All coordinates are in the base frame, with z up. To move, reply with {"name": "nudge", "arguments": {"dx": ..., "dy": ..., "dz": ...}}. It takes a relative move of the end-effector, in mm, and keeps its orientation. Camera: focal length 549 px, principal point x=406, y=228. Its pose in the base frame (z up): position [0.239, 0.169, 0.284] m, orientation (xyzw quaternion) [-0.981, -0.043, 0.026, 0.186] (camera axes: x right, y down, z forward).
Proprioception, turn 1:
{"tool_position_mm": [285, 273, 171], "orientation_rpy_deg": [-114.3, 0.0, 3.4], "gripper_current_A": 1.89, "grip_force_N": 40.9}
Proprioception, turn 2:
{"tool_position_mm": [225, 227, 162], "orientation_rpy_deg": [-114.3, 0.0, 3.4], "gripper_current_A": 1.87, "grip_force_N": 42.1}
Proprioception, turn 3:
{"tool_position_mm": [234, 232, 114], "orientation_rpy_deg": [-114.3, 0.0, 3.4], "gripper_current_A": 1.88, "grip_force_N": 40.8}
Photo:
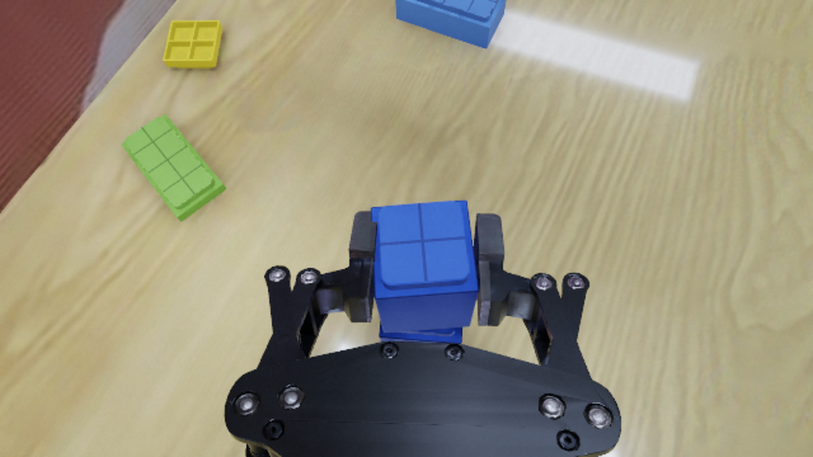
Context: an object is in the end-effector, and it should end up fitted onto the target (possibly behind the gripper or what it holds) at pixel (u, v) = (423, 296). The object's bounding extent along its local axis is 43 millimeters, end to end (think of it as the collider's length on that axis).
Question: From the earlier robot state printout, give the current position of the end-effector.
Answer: [234, 232, 114]

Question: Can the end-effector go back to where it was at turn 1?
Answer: {"name": "nudge", "arguments": {"dx": 51, "dy": 41, "dz": 57}}

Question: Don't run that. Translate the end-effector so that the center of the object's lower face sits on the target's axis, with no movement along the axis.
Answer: {"name": "nudge", "arguments": {"dx": 0, "dy": -2, "dz": 0}}
